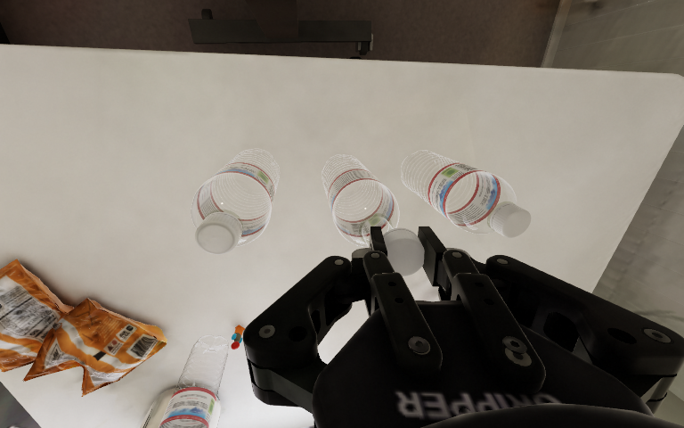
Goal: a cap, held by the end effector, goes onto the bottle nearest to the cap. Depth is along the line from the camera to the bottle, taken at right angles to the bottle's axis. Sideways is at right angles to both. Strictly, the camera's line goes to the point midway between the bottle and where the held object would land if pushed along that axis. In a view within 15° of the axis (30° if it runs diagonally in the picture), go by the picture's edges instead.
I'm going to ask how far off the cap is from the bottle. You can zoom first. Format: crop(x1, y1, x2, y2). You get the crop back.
crop(320, 170, 430, 280)
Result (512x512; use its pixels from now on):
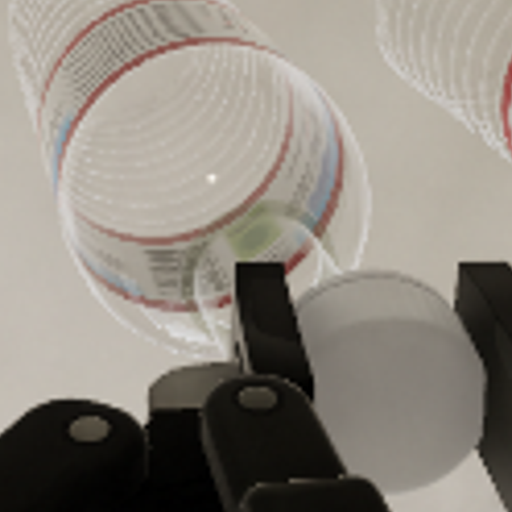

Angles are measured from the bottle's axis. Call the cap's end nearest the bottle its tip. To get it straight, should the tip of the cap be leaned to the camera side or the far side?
Lean it 10.4° to the camera side.

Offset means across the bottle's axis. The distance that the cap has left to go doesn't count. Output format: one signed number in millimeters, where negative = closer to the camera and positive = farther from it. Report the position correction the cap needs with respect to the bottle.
7

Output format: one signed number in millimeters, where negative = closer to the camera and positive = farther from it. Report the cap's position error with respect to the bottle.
-7

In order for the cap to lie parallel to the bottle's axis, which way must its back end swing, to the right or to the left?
right

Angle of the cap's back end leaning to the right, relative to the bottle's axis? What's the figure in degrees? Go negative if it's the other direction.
-7.0
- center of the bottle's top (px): [260, 278]
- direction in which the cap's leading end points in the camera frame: [0.04, -0.33, 0.94]
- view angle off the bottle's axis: 32.8°
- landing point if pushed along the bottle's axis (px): [276, 229]
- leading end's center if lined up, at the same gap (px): [345, 415]
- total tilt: 12.5°
